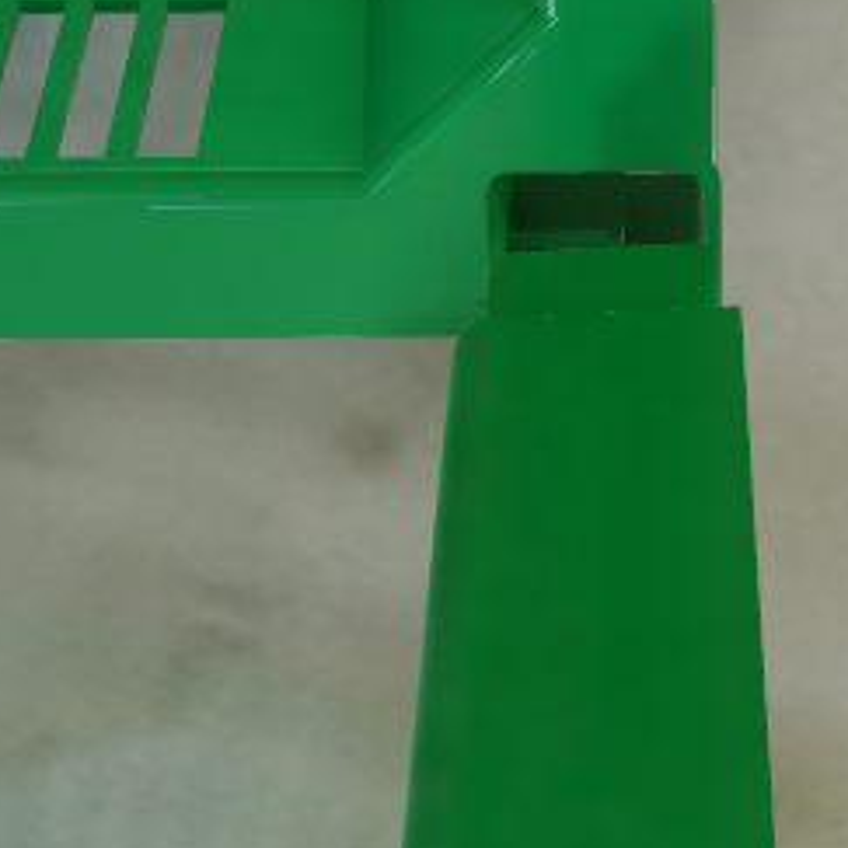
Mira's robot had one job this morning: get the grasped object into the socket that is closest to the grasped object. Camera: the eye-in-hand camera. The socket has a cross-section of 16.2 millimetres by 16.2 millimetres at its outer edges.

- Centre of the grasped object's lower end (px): [606, 342]
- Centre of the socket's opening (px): [597, 264]
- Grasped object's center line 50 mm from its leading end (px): [597, 841]
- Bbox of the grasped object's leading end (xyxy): [484, 240, 721, 438]
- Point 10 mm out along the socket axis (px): [593, 340]
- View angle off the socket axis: 34°
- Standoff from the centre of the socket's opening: 16.4 mm
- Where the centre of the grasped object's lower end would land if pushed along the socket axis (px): [612, 214]
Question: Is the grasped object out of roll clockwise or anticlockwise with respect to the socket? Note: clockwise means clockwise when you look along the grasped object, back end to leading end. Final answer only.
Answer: Anticlockwise
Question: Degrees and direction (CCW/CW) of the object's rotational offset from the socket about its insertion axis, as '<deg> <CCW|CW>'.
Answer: 3 CCW
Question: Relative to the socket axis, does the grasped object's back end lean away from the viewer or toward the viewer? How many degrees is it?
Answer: Toward, 3°
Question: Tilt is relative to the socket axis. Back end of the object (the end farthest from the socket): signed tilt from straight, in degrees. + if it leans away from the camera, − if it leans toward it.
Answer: -3°
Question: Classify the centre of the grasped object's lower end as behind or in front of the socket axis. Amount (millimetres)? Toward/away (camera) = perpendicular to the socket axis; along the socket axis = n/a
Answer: In front, 4.5 mm
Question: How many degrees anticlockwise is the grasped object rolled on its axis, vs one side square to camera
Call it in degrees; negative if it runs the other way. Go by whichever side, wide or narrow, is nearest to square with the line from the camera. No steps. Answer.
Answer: 5
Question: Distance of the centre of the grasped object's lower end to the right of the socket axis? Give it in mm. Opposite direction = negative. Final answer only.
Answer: 0.9
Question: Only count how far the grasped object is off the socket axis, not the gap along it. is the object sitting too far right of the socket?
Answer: yes
